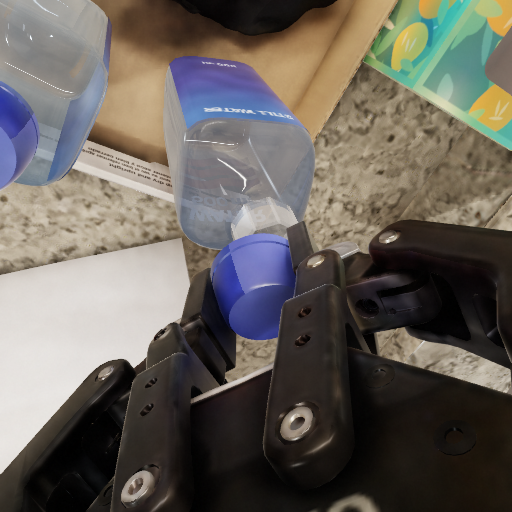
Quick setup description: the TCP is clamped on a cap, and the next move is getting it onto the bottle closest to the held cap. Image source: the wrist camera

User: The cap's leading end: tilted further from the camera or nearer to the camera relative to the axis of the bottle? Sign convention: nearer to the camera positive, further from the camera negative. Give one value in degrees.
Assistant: 4.0

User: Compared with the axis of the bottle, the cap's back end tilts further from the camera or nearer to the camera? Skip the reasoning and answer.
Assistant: Further

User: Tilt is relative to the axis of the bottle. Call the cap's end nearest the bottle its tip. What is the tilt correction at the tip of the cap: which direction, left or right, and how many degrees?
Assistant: Left, 2.2°

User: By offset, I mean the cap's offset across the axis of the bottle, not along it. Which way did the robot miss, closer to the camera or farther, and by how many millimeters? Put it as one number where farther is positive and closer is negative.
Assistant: -4 mm
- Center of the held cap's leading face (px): (255, 268)
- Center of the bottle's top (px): (272, 250)
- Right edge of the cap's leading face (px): (299, 253)
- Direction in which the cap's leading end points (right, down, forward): [-0.19, -0.64, 0.74]
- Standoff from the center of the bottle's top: 11 mm
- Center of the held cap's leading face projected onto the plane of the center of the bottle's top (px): (249, 250)
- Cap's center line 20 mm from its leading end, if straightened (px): (268, 306)
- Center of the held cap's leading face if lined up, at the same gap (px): (279, 267)
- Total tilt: 4.5°
